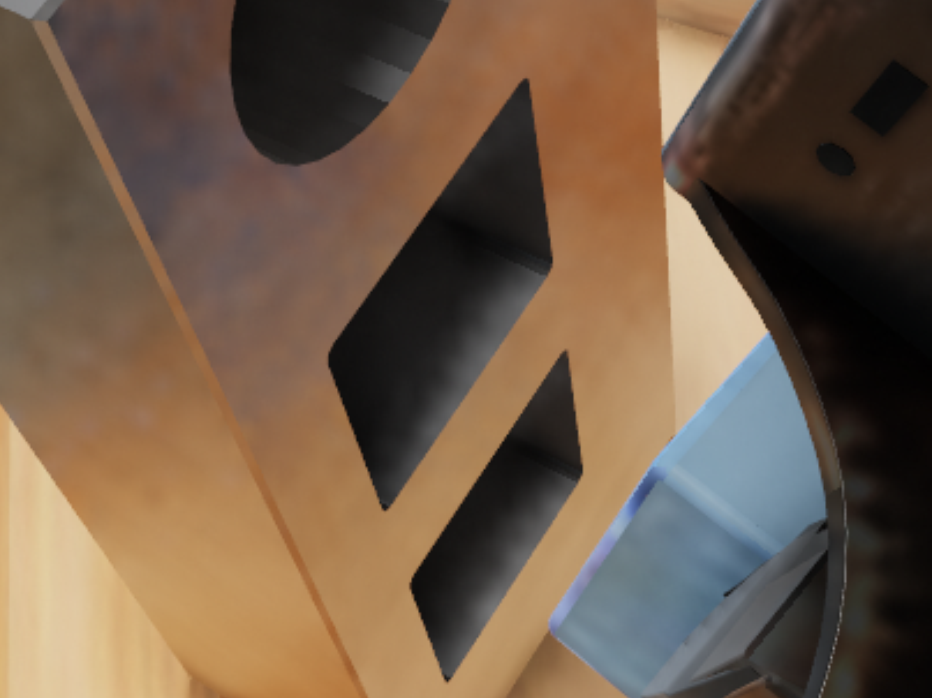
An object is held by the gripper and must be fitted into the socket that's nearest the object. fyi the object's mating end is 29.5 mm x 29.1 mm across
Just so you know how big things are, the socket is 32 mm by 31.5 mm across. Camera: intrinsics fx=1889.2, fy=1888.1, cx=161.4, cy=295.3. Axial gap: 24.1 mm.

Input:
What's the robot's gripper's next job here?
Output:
Tilt the object's tail end 12° up in the image and 9° closer to the camera, pivoting on its leading end. Turn it 17° counterclockwise, as seen from its tail end. Move the object 2 mm up in the image. Then guide it straight in.
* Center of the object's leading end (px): (685, 445)
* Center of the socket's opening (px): (452, 305)
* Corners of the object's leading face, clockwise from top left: (840, 247), (711, 433), (538, 631), (651, 460)
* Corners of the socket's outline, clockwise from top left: (527, 72), (555, 265), (383, 516), (324, 355)
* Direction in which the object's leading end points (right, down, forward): [-0.74, -0.60, 0.31]
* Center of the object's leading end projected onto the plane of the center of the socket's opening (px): (442, 327)
